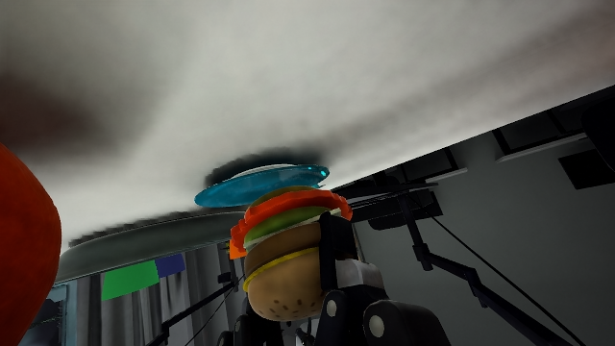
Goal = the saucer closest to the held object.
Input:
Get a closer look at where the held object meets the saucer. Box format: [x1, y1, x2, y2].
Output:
[100, 46, 400, 346]
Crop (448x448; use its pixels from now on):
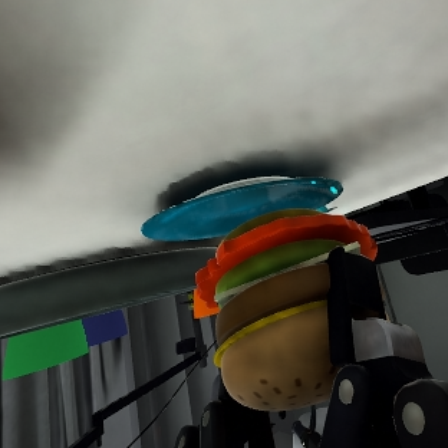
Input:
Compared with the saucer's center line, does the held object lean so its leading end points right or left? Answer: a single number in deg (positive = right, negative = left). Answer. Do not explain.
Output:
+1.5
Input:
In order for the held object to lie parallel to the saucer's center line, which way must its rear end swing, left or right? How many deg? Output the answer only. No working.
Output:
right, 1.5°
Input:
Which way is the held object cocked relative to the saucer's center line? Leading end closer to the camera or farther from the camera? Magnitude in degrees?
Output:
farther, 25.0°
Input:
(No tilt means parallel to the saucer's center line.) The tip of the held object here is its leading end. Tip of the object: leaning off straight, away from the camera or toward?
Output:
Away
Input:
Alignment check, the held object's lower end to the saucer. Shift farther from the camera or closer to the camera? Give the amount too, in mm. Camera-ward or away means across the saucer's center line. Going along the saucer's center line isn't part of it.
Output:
Unclear from this view: somewhere between 1 mm farther and 16 mm farther. A closer look or another angle would help.
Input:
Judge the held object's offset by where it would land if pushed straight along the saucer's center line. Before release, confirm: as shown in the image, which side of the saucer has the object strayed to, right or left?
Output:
Right
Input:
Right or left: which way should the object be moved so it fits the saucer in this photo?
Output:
left
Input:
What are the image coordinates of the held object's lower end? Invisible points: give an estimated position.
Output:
[280, 243]
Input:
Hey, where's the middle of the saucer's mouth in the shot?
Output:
[250, 214]
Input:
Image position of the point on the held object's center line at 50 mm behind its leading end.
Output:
[304, 354]
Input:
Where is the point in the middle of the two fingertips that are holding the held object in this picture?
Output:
[294, 274]
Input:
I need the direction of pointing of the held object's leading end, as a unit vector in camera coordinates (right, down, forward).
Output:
[-0.25, -0.74, 0.62]
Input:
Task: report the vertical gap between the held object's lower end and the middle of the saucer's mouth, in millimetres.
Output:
19 mm
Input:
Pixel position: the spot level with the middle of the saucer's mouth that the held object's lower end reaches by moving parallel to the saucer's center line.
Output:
[272, 207]
